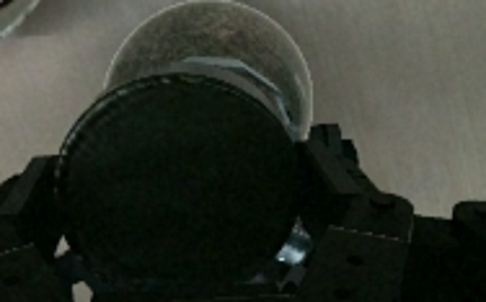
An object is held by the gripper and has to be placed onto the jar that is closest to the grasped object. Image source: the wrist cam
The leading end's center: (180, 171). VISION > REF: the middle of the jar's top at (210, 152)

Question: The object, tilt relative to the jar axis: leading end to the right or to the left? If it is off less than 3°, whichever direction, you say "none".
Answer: none
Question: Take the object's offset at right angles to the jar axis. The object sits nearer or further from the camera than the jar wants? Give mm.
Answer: Nearer, 3.8 mm.
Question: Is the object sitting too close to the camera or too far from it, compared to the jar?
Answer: Too close
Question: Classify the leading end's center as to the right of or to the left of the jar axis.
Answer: Left
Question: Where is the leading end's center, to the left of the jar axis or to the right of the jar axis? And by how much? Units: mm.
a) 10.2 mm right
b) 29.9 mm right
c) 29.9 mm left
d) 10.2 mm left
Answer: d
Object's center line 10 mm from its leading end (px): (181, 185)
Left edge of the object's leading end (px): (69, 190)
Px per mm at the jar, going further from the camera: 2.8
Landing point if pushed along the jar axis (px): (178, 147)
